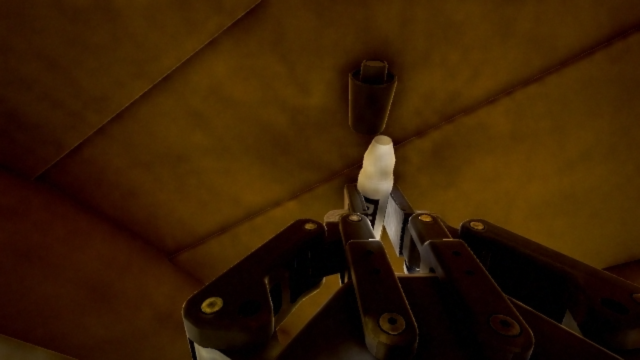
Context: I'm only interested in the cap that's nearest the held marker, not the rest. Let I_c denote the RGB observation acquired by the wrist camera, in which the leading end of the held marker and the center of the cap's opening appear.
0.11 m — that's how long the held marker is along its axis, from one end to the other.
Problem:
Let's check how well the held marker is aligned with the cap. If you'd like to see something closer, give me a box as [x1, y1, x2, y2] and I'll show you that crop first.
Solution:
[290, 80, 430, 220]
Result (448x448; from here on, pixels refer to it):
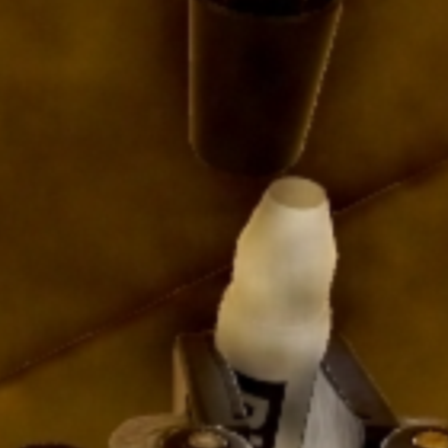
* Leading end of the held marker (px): (297, 193)
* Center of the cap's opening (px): (245, 145)
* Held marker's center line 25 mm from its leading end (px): (272, 327)
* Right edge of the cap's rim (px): (299, 152)
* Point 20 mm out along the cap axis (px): (231, 260)
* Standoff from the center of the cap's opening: 0.5 cm
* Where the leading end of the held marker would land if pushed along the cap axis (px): (302, 160)
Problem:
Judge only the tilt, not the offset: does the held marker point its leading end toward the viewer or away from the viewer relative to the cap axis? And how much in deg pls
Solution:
0°
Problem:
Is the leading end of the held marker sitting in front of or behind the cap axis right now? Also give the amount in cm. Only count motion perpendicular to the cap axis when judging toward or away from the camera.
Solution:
0.2 cm in front
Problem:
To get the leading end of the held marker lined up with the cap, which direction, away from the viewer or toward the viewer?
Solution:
Away
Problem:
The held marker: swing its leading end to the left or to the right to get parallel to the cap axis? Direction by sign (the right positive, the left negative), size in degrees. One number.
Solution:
0
